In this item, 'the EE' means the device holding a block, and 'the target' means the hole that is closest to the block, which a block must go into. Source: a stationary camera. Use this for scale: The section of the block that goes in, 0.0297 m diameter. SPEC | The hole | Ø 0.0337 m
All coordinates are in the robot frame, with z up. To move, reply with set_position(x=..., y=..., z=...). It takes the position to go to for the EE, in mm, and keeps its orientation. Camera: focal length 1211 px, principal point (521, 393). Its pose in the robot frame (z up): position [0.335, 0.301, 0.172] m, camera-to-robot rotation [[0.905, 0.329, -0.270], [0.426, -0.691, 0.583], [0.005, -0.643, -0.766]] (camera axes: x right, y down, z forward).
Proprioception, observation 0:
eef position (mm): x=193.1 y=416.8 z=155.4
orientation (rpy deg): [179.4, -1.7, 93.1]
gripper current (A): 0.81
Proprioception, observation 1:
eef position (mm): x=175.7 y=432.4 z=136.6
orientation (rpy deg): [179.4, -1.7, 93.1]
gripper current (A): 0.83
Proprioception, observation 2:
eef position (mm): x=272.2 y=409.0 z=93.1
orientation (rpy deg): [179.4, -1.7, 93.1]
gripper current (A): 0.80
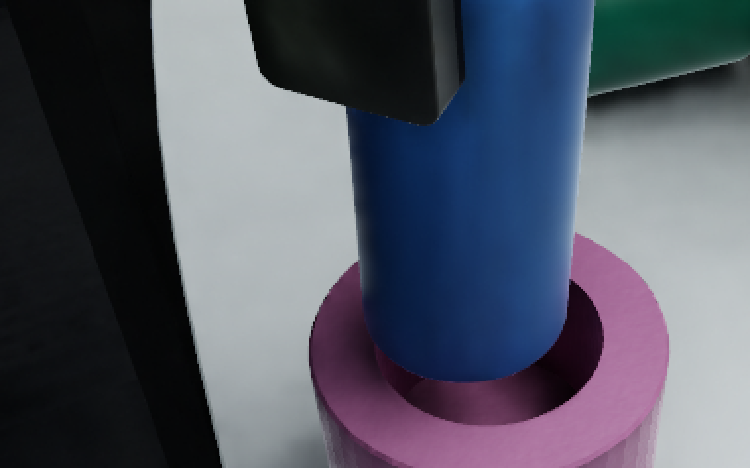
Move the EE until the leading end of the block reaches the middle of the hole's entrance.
set_position(x=276.2, y=408.6, z=90.0)

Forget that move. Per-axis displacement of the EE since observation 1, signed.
x=96.5 y=-23.4 z=-43.5
